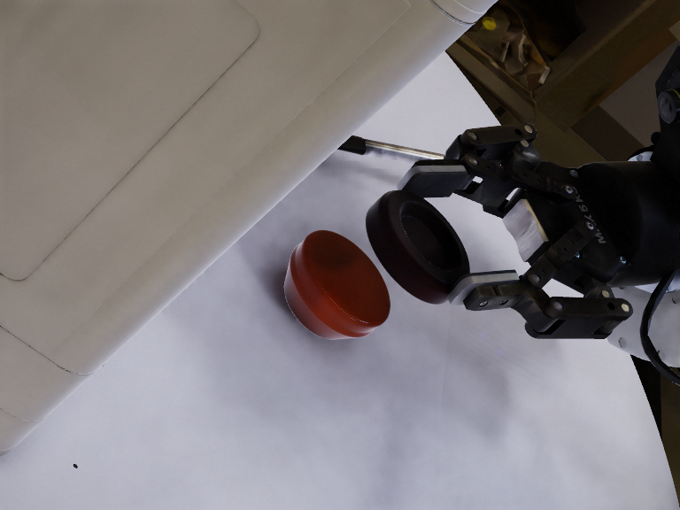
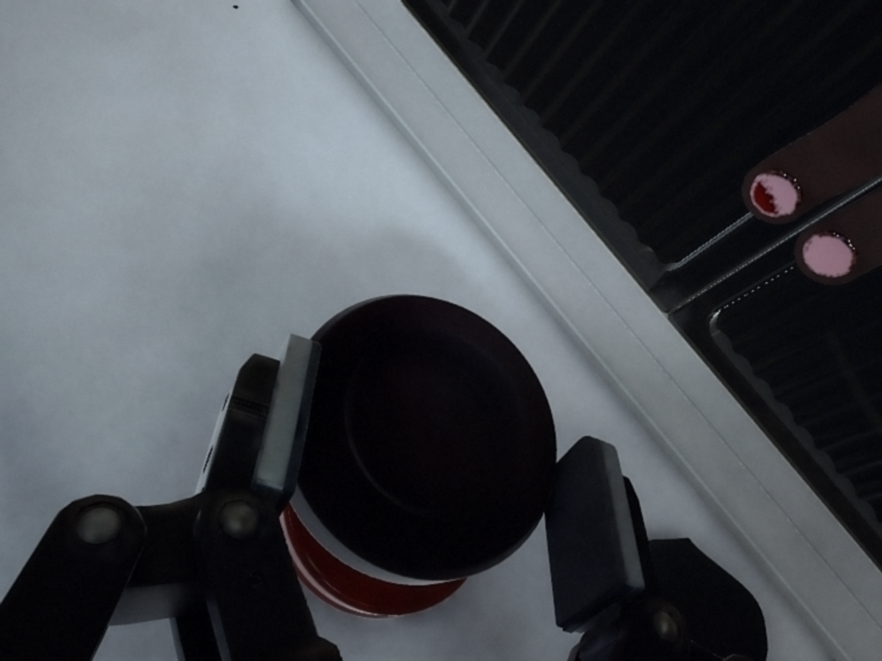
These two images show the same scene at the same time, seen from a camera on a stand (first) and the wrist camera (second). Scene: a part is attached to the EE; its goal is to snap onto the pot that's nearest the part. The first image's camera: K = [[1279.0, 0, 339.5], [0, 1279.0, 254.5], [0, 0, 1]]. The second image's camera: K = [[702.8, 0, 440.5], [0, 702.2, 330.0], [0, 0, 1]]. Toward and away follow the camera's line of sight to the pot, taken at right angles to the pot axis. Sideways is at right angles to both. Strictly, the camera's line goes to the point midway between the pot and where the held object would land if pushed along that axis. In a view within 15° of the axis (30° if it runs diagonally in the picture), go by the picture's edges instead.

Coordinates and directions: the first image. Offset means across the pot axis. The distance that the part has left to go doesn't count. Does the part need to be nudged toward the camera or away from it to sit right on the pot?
Away from it
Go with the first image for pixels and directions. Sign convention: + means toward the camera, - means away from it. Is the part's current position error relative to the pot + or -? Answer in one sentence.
The error is +.
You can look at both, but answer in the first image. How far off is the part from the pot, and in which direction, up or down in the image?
11.7 mm down
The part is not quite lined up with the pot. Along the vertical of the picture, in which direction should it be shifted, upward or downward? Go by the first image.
Upward
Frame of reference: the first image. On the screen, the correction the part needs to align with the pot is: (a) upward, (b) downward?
(a) upward
